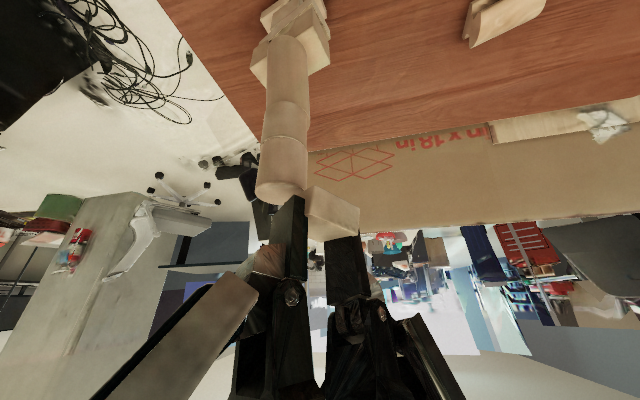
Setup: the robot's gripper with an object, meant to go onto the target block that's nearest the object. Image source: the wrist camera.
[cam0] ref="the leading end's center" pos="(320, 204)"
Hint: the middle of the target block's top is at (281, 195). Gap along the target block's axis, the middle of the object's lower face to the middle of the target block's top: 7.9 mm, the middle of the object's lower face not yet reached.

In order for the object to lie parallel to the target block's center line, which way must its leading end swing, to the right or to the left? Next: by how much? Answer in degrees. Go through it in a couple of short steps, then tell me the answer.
Leading end at (320, 204)
10 mm back along its center line: (317, 222)
If it were straight, that would be at (321, 222)
The difference has a component of 3.5 px to the left
At about 1.96 px/mm, that's 3.5 / 1.96 = 1.8 mm
Its tail end leans asin(1.8 / 10) = 10° that way, so its leading end points to the right
So: 10° left

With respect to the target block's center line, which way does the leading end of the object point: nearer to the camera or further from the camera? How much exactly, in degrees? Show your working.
Leading end at (320, 204)
10 mm back along its center line: (317, 222)
If it were straight, that would be at (321, 222)
The difference has a component of 0.0 px nearer to the camera
At about 0.7 px/mm, that's 0.0 / 0.7 = 0.0 mm
Its tail end leans asin(0.0 / 10) = 0° that way
So: 0°

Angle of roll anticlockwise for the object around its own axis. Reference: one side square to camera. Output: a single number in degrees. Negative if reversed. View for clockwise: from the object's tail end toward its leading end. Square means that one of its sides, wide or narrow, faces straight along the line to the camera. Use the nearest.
-33

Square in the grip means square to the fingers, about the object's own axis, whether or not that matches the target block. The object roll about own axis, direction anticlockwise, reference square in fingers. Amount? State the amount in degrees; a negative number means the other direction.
0

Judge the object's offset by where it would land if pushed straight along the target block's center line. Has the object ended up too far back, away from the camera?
No

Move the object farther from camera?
Yes
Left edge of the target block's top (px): (254, 194)
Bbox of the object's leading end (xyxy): [283, 183, 360, 220]
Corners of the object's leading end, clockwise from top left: (283, 201), (314, 183), (360, 207), (325, 220)
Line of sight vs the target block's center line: 63°
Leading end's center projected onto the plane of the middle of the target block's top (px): (320, 191)
